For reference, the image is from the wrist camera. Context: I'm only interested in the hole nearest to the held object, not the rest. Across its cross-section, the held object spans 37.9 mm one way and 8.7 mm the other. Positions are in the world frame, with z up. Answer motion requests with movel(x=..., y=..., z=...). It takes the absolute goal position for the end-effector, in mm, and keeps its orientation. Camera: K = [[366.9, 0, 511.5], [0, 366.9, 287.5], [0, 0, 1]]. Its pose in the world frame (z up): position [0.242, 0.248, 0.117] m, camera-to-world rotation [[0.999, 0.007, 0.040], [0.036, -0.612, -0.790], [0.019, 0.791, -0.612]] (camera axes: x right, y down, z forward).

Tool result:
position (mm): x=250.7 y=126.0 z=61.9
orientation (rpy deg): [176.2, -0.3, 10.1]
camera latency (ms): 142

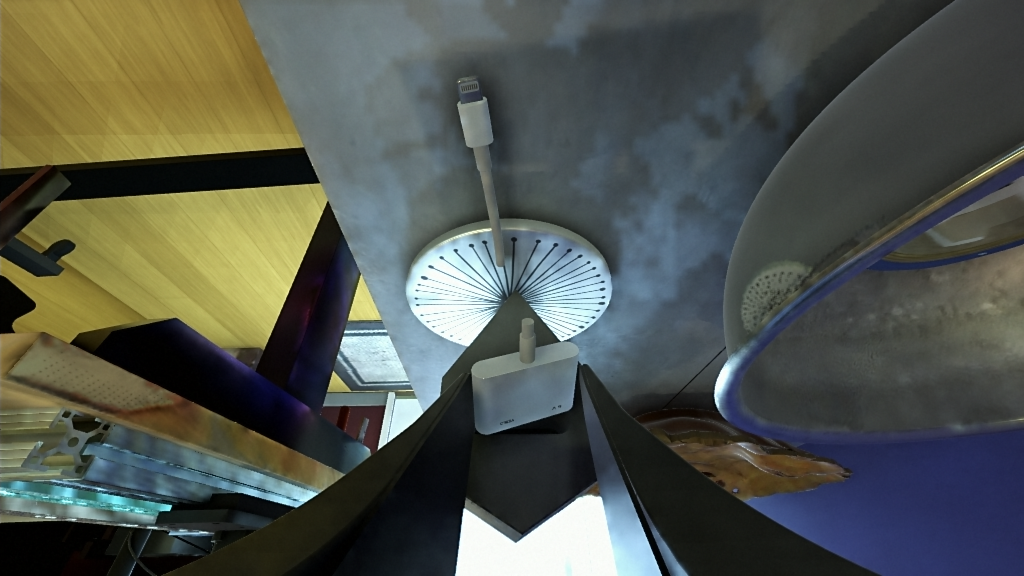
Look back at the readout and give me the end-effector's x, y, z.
x=250.7 y=126.0 z=61.9

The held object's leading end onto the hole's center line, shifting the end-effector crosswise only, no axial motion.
movel(x=248.8, y=126.0, z=62.6)
